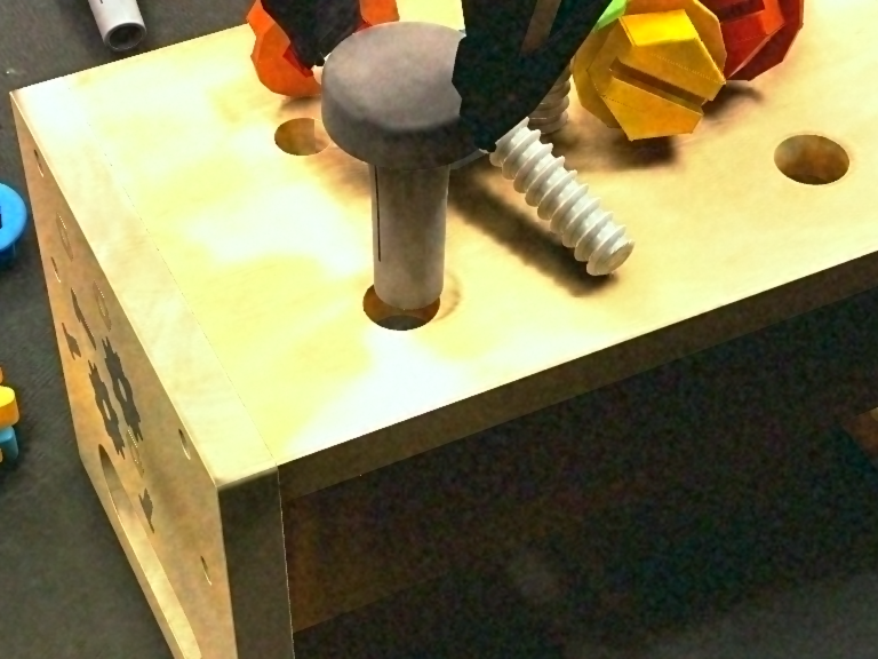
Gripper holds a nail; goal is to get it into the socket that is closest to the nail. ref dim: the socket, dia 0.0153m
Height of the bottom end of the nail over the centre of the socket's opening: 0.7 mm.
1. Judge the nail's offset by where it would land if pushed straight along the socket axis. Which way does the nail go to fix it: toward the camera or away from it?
Toward the camera, 4 mm.
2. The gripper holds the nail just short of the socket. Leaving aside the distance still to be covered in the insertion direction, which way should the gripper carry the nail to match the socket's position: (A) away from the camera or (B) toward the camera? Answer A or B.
B
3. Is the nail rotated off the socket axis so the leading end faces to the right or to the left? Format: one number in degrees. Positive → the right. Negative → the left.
-0.5
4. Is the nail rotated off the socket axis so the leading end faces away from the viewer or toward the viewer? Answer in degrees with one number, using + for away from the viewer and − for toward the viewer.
-0.8
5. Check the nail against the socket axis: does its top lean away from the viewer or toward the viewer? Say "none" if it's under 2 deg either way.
none
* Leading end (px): (408, 285)
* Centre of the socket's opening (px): (401, 302)
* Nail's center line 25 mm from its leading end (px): (409, 193)
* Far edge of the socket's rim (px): (401, 275)
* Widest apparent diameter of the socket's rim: 76 px
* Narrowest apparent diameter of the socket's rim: 55 px
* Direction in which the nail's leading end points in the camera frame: [-0.01, 0.70, 0.72]
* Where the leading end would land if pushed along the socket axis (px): (408, 288)
